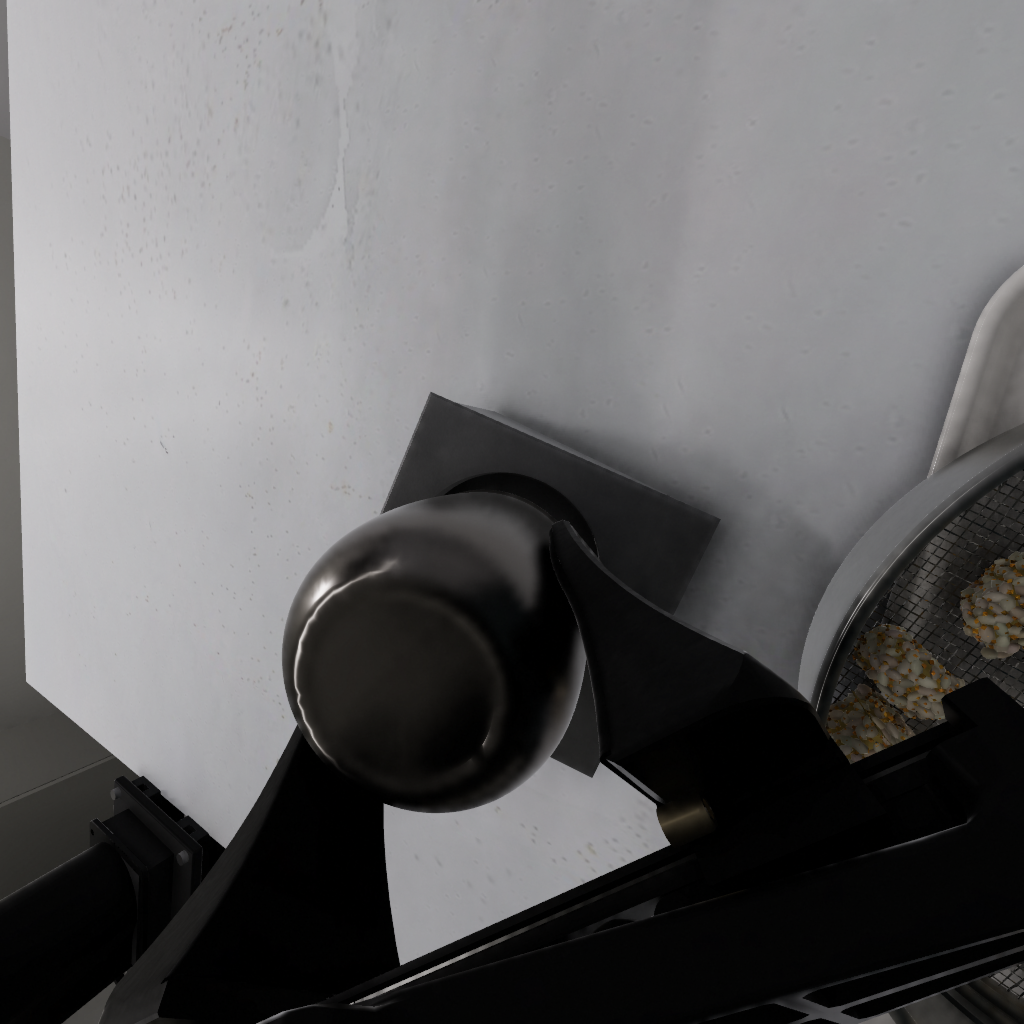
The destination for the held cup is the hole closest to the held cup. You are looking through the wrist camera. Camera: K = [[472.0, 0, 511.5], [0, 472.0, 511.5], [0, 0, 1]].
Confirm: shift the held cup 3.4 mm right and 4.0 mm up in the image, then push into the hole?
No. Tilt the held cup's rear end 4° right and 5° up in the image, pivoting on its leading end. Then make that move, and slide it straight in.
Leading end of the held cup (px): [487, 586]
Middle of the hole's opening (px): [499, 572]
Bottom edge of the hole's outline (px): [499, 670]
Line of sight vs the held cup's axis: 23°
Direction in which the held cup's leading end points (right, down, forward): [0.19, -0.15, 0.97]

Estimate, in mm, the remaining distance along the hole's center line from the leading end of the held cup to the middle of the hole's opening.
Unclear from nearly end-on: roughly 3 to 21 mm. A look from the side would help.
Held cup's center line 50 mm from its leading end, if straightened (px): [453, 630]
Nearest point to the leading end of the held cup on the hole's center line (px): [496, 575]
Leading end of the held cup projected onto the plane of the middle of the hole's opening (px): [490, 583]
